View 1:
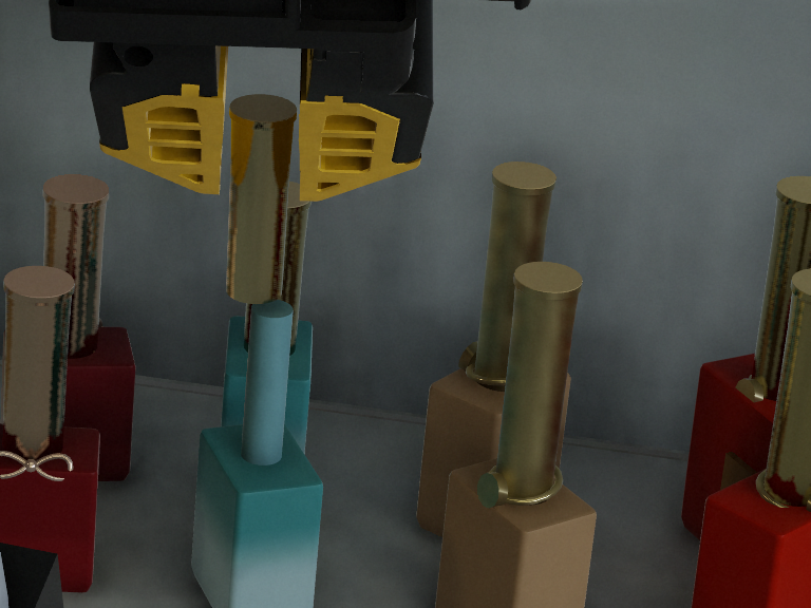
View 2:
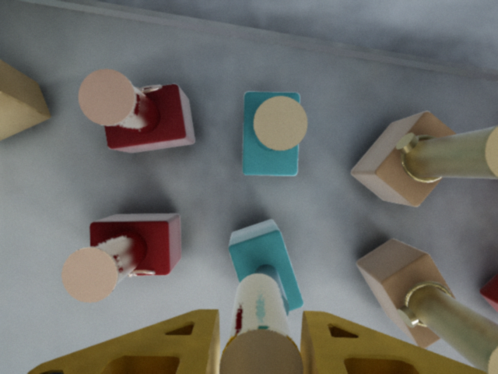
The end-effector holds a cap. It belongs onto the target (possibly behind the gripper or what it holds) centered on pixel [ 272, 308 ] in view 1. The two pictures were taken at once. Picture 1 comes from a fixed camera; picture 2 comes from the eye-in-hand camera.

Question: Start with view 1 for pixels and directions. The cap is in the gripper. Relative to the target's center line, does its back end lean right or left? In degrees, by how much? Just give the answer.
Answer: Left, 1°
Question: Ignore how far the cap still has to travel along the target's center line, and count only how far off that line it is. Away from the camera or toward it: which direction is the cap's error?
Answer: Away from the camera.
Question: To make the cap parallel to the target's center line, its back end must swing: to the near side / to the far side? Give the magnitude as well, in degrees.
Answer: 0°
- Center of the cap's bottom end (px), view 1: (254, 291)
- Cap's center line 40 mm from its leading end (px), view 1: (262, 127)
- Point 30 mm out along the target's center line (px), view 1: (281, 186)
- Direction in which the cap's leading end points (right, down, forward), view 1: [-0.07, 0.89, 0.46]
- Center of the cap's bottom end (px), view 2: (258, 295)
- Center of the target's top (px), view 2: (273, 308)
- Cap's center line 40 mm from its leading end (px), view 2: (260, 358)
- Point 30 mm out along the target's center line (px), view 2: (282, 353)
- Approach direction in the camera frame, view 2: [-0.01, -0.03, 1.00]
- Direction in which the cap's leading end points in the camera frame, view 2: [0.01, -0.04, 1.00]
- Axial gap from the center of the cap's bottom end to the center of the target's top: 2 mm
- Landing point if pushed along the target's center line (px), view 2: (258, 293)
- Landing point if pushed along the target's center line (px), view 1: (253, 298)
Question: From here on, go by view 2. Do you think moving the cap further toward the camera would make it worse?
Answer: Yes
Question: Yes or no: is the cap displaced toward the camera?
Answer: Yes
